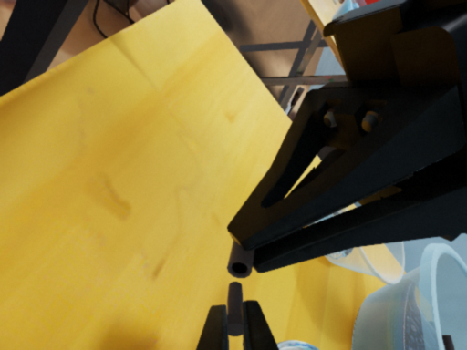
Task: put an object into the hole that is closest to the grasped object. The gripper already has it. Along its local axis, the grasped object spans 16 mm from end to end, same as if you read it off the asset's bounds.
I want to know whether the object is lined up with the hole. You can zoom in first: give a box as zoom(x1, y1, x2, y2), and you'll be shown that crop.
zoom(190, 240, 300, 350)
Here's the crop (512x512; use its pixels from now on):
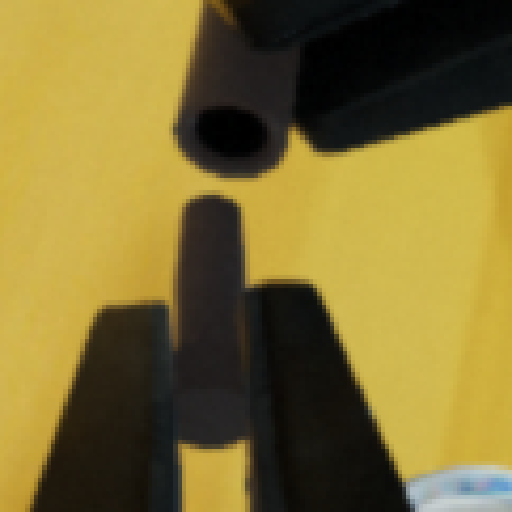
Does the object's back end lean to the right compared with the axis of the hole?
Yes
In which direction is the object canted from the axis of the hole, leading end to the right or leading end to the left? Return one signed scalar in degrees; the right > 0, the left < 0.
-9
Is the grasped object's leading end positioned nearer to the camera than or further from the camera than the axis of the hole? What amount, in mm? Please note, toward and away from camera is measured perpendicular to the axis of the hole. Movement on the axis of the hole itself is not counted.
5 mm further
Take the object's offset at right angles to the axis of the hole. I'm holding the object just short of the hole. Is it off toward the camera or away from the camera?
It's off away from the camera.
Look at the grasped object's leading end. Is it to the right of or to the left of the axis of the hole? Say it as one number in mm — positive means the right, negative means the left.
0
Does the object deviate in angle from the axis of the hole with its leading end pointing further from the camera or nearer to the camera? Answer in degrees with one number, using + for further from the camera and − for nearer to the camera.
0
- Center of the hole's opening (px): [230, 138]
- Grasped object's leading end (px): [211, 215]
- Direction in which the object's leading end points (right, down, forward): [0.01, -0.52, 0.86]
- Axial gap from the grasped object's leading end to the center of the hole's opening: 3 mm
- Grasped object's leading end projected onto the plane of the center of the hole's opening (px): [218, 180]
